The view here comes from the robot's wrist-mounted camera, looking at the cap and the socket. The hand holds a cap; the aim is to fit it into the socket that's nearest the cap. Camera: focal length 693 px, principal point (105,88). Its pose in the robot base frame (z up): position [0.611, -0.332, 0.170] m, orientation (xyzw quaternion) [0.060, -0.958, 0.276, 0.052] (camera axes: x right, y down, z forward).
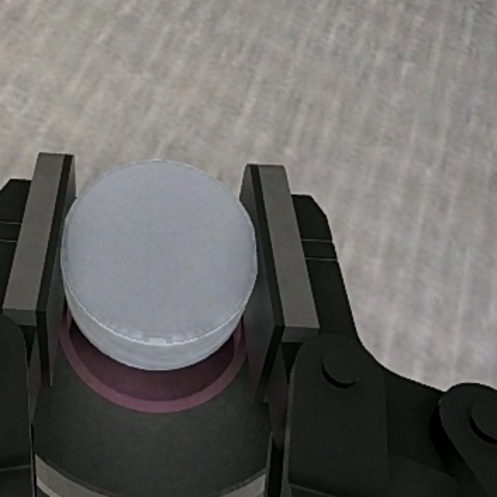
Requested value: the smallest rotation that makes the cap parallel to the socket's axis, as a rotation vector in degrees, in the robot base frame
[10, 0, -2]
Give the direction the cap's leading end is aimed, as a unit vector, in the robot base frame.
[-0.15, 0.08, -0.99]
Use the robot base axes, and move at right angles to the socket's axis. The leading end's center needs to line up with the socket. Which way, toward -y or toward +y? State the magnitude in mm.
0.6 mm -y
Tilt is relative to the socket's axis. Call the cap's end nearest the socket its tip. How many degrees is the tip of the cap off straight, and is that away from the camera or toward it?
10°, away from the camera
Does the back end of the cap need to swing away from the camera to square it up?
Yes
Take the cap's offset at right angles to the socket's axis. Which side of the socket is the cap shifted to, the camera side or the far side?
The camera side, 0.6 mm.
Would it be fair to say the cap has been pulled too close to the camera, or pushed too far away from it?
pulled
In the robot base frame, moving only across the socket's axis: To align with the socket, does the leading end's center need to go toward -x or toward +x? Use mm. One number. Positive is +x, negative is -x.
-0.6
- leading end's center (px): (154,278)
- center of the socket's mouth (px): (153,313)
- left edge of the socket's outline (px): (68,302)
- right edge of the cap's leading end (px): (245,290)
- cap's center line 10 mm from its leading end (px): (157,257)
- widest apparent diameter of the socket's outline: 175 px
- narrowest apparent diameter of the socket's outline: 158 px
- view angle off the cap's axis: 22°
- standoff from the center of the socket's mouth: 14.2 mm
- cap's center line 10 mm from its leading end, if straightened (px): (157,248)
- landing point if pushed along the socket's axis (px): (150,316)
